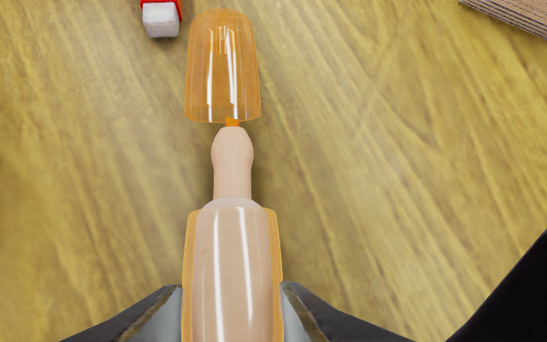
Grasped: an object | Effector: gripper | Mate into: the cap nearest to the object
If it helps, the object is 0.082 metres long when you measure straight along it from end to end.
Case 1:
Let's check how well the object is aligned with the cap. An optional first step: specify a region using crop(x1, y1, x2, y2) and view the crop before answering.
crop(140, 60, 330, 250)
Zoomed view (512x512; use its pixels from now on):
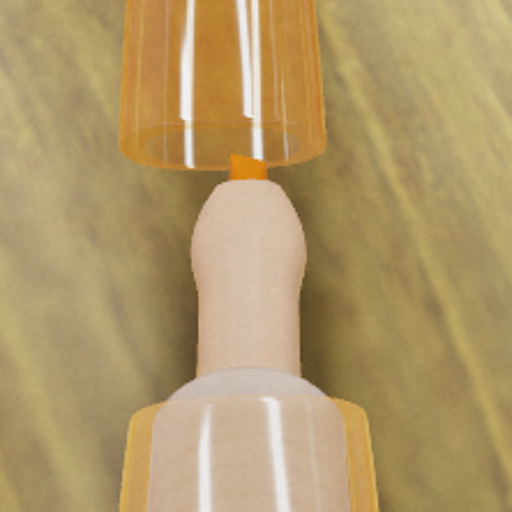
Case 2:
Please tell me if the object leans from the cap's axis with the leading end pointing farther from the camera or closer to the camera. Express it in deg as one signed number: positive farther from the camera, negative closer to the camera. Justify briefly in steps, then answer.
If it were straight, the object would be seen about 67° from end-on
It's seen about 57° from end-on
Its back end leans 67 - 57 = 10° closer to the camera, so its leading end points farther from the camera
=> 10
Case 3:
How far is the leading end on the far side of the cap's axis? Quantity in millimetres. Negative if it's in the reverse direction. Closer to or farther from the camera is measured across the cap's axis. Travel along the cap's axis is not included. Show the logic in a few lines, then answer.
Leading end at [247, 155], cap at [222, 147]
Gap along the axis ≈ 2.8 mm
Pushed straight in, it lands at [247, 133]
Its miss has a component of 13.5 px closer to the camera
Scale that way ≈ 3.38 px/mm
Offset = 13.5 / 3.38 = 4.0 mm
=> -4.0
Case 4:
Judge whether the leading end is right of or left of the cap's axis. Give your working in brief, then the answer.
Leading end at [247, 155], cap at [222, 147]
Gap along the axis ≈ 2.8 mm
Pushed straight in, it lands at [247, 133]
Its miss has a component of 24.9 px right
Scale that way ≈ 8.38 px/mm
Offset = 24.9 / 8.38 = 3.0 mm
=> right
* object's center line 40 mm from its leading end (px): [249, 480]
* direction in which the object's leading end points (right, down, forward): [-0.04, -0.90, 0.44]
